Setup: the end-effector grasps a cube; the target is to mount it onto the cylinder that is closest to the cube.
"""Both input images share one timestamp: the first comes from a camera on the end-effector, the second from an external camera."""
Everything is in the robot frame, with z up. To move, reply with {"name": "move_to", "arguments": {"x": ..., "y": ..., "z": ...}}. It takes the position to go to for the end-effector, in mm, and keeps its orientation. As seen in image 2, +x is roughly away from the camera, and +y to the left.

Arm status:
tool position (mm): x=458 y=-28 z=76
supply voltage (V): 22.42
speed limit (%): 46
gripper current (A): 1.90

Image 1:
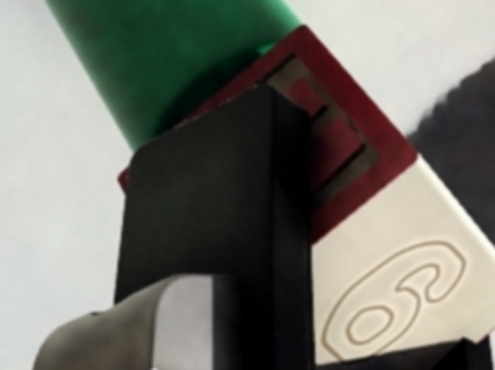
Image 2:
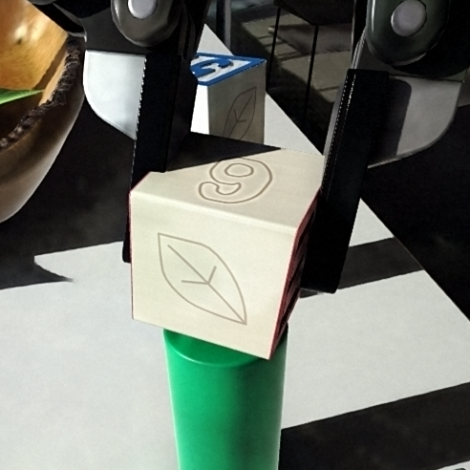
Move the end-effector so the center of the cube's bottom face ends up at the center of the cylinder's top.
{"name": "move_to", "arguments": {"x": 458, "y": -28, "z": 70}}

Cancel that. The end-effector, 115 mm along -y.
{"name": "move_to", "arguments": {"x": 458, "y": -143, "z": 76}}
